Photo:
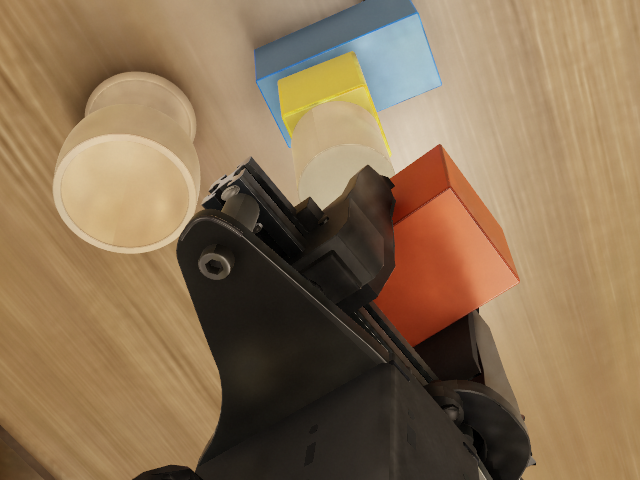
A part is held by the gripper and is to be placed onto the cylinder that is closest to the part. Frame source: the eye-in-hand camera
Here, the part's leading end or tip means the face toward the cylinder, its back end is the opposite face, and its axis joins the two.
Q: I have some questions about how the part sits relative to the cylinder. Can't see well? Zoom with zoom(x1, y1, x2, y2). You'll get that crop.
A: zoom(200, 60, 540, 400)
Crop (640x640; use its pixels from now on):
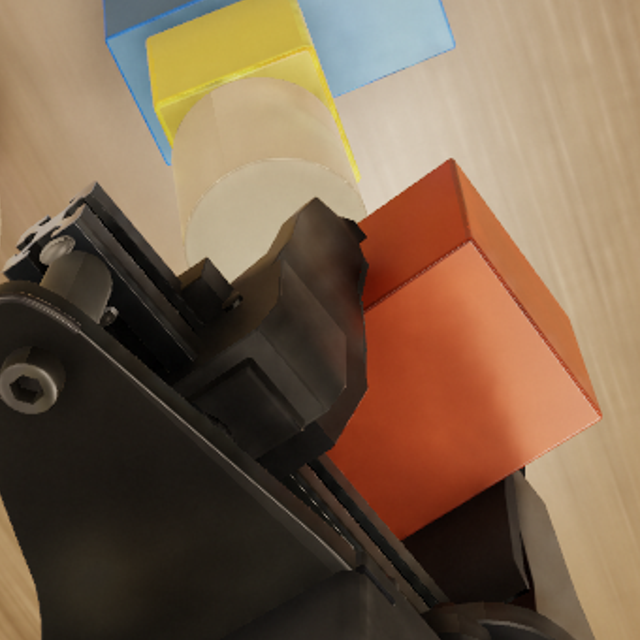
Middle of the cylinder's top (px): [277, 242]
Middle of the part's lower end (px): [334, 357]
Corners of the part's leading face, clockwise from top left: [107, 395], [451, 155], [572, 318], [232, 534]
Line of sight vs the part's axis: 26 deg
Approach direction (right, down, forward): [-0.10, -0.57, 0.82]
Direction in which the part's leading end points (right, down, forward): [0.06, -0.42, 0.90]
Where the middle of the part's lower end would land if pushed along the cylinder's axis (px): [305, 250]
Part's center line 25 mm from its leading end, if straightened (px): [365, 469]
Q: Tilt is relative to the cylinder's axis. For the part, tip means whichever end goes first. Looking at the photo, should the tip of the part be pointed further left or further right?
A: It should be pointed further left.
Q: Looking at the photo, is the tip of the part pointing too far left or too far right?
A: It's pointing too far right.
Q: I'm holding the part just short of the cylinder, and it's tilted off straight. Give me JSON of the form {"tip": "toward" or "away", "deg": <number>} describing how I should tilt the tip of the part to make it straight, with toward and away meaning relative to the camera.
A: {"tip": "toward", "deg": 12}
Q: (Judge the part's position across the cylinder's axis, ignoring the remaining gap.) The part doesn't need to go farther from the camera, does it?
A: No, it doesn't.
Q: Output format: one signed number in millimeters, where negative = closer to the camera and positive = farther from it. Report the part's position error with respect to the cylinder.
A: 2.8
